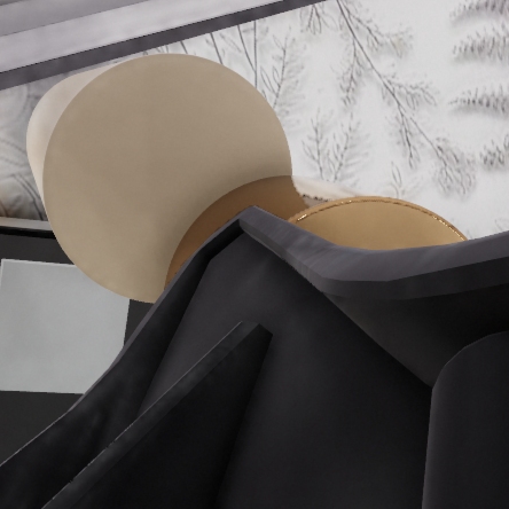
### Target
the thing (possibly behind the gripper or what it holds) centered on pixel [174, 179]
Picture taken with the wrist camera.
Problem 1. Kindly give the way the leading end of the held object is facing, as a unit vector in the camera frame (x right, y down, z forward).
[-0.29, -0.04, 0.96]
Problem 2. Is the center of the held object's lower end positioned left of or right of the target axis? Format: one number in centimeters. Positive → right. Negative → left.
1.83
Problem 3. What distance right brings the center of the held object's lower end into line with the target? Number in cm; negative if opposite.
-1.83
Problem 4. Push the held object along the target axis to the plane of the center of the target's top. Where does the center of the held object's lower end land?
(277, 292)
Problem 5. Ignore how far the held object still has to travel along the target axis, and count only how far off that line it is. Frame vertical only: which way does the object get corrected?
Toward the top
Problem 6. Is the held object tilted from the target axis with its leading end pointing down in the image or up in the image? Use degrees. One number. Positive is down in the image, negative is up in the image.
1
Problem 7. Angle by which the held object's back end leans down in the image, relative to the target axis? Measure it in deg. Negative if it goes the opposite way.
-1
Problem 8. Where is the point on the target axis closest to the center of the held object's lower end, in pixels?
(180, 182)
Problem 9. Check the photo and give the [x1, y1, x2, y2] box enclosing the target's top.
[42, 52, 295, 305]
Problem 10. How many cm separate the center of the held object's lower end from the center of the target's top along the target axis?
Hard to tell when looking along the axis: probably 0.00 to 1.10 cm. A side view would help.
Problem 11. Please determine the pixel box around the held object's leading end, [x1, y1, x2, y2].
[163, 175, 399, 422]
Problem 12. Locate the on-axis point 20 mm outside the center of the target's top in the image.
(198, 192)
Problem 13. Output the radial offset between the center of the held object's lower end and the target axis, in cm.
2.76 cm
